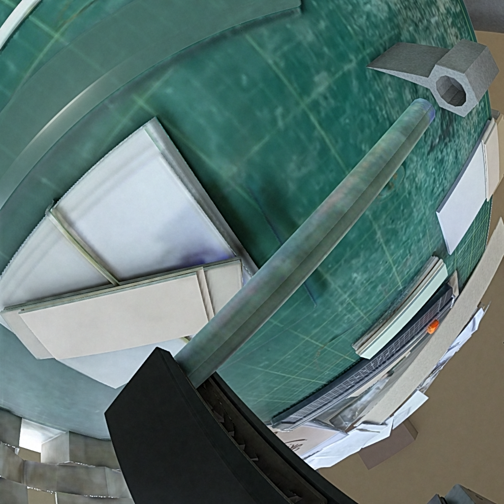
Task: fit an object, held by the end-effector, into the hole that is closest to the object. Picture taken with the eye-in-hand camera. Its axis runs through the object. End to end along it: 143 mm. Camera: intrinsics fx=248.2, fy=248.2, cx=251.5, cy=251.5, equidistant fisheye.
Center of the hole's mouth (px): (450, 91)
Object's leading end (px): (424, 108)
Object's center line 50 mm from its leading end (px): (355, 193)
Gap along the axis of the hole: 25.0 mm
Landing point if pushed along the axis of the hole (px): (450, 80)
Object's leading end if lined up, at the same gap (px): (425, 120)

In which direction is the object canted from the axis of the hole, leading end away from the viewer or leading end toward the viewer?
Away

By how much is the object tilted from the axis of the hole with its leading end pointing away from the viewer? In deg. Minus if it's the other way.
+13

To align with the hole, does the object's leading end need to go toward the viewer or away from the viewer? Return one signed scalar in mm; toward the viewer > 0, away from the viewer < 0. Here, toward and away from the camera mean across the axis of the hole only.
-5.0

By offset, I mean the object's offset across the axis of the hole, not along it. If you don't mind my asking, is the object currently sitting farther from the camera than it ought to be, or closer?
closer
